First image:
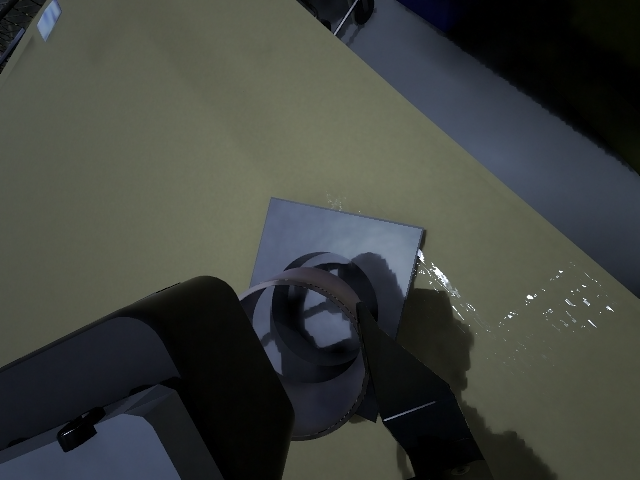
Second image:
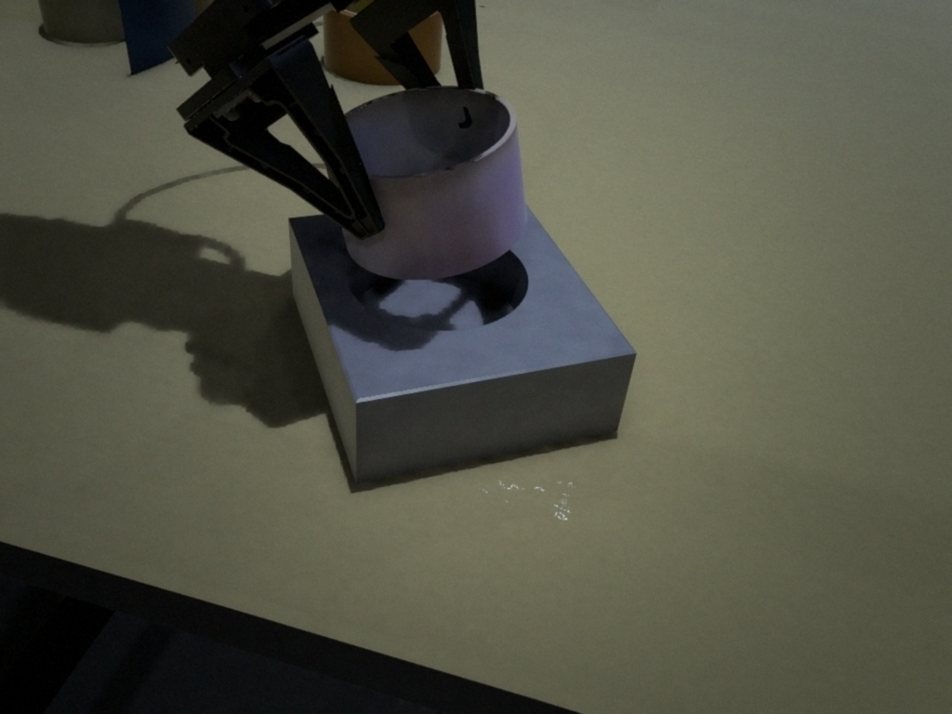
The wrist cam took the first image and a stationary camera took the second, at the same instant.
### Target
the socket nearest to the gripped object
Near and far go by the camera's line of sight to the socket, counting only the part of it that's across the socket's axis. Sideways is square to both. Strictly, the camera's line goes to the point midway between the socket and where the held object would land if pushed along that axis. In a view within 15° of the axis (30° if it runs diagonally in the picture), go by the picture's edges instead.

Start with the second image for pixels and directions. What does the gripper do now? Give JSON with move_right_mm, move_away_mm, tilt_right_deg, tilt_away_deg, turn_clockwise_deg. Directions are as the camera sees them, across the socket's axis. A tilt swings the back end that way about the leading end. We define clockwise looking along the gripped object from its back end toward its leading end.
{"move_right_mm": 2.1, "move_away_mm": -11.1, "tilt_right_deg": 12, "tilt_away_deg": 1, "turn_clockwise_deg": 0}
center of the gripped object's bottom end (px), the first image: x=306, y=327
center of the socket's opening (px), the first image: x=321, y=307
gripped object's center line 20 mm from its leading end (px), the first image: x=299, y=339
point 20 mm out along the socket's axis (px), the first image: x=311, y=312
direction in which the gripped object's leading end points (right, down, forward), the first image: [0.15, -0.03, 0.99]
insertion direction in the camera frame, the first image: [0.33, 0.07, 0.94]
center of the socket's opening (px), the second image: x=437, y=274
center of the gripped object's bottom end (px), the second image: x=436, y=226
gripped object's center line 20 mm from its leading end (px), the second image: x=429, y=187
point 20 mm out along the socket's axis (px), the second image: x=440, y=236
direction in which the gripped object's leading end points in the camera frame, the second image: [0.13, 0.76, 0.64]
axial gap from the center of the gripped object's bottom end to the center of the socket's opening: 1.82 cm
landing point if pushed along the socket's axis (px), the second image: x=434, y=260
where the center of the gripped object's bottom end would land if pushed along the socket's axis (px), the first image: x=315, y=321
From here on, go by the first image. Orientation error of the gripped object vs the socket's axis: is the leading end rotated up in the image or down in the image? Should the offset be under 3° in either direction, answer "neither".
up
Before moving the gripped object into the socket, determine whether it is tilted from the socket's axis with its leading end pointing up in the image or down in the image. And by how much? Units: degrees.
up, 10°
